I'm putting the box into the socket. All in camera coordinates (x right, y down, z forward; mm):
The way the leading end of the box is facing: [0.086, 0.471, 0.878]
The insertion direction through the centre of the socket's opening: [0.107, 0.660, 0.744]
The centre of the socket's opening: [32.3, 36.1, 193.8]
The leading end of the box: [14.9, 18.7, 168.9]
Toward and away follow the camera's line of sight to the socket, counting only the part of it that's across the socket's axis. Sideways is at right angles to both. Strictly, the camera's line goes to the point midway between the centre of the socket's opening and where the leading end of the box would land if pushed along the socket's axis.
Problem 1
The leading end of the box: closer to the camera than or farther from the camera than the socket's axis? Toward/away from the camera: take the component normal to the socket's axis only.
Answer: Closer
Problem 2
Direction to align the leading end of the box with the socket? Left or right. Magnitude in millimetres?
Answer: Right, 13.8 mm
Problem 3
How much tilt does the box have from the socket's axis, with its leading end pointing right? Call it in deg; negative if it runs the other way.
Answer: -2
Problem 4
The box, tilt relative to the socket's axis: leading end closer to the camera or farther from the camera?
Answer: Farther
